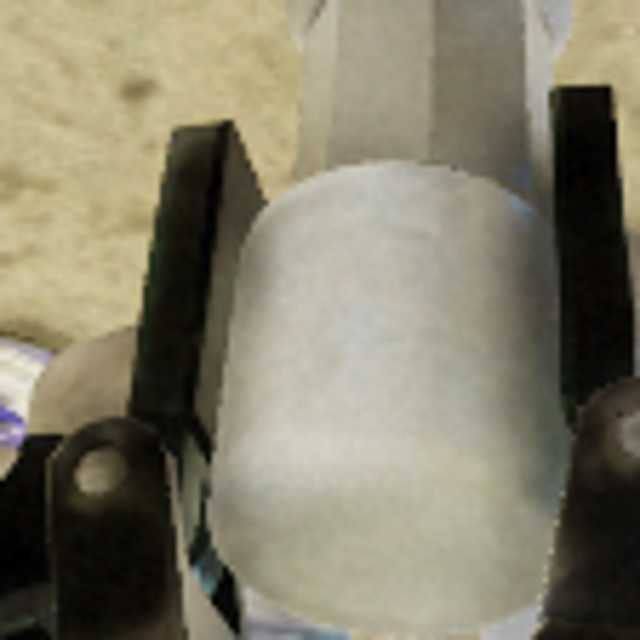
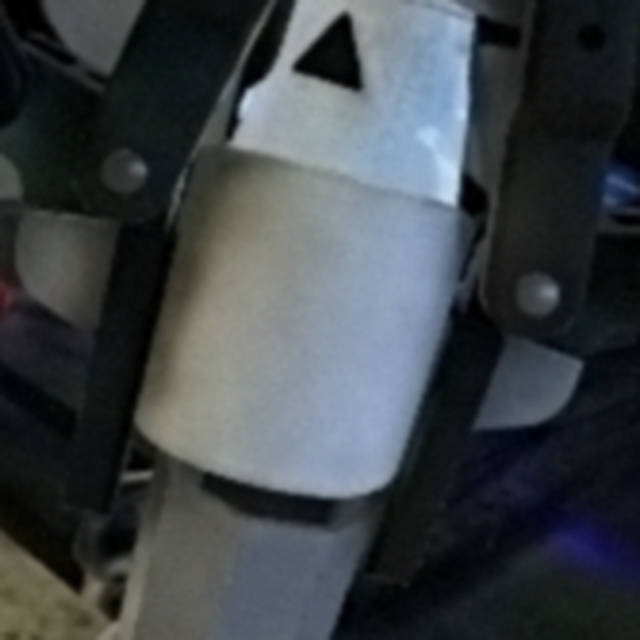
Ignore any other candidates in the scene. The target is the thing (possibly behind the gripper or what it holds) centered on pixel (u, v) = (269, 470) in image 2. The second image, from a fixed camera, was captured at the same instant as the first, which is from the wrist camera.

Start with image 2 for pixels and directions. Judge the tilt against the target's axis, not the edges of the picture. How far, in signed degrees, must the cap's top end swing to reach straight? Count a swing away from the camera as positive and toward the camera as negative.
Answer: -7°
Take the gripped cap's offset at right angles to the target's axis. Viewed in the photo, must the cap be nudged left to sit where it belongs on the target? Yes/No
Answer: No
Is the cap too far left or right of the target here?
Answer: left
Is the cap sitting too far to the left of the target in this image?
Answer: Yes
